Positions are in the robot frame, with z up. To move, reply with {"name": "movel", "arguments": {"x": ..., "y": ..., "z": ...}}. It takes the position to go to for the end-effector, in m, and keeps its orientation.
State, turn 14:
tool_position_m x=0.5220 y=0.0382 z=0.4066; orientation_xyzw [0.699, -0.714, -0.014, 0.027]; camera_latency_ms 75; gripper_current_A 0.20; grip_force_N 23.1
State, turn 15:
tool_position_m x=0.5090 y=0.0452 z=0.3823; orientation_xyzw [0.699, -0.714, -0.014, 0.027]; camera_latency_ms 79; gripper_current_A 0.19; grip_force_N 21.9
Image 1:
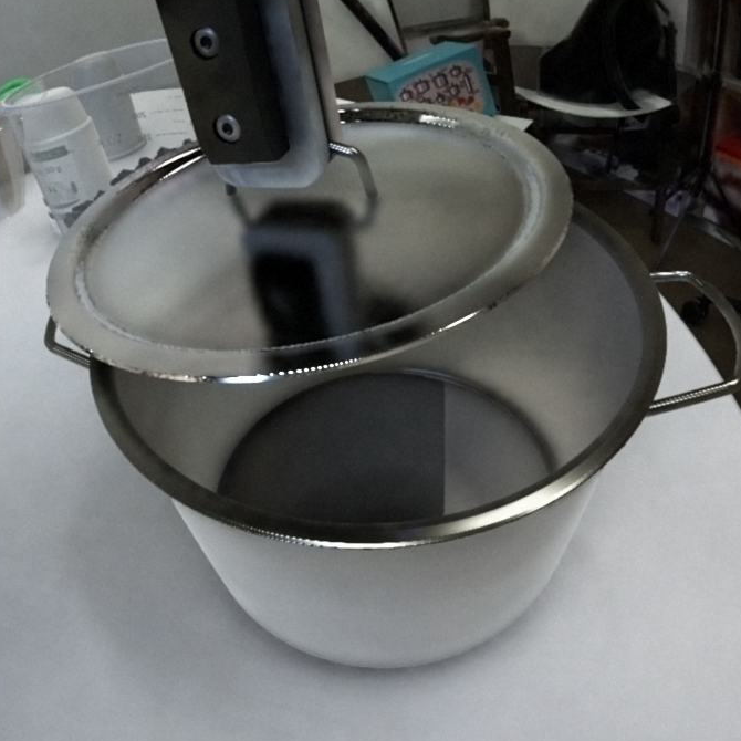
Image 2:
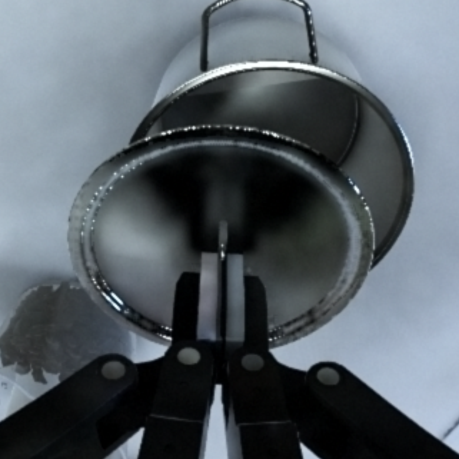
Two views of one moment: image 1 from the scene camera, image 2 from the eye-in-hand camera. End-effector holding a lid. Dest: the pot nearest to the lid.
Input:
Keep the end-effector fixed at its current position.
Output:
{"name": "movel", "arguments": {"x": 0.5090, "y": 0.0452, "z": 0.3823}}
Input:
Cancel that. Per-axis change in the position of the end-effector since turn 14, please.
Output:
x=-0.0130 y=0.0070 z=-0.0243
